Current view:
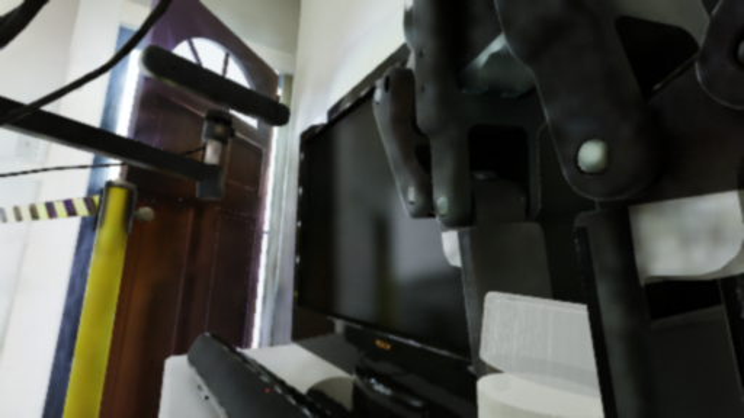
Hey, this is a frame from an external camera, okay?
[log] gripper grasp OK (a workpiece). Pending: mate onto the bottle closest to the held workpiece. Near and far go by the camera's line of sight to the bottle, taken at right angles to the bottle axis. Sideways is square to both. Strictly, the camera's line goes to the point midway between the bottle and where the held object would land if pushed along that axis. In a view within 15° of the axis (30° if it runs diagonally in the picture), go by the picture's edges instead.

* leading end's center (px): (558, 372)
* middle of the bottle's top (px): (540, 390)
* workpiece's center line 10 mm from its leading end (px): (560, 319)
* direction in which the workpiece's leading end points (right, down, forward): [-0.14, 0.97, -0.19]
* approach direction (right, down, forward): [-0.02, 0.98, -0.18]
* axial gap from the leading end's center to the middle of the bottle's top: 3.9 mm
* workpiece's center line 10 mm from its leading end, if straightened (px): (554, 319)
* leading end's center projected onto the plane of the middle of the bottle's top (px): (560, 394)

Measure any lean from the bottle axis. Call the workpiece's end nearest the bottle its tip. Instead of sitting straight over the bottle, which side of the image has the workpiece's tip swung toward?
Left

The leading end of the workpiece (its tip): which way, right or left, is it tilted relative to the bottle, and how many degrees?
Left, 6°

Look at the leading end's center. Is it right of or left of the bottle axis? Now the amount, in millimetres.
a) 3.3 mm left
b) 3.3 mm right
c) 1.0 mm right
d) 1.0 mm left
b

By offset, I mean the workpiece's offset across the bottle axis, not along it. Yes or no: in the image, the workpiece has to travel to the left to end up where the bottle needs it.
Yes

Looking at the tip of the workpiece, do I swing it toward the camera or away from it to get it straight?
Away
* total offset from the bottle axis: 3.4 mm
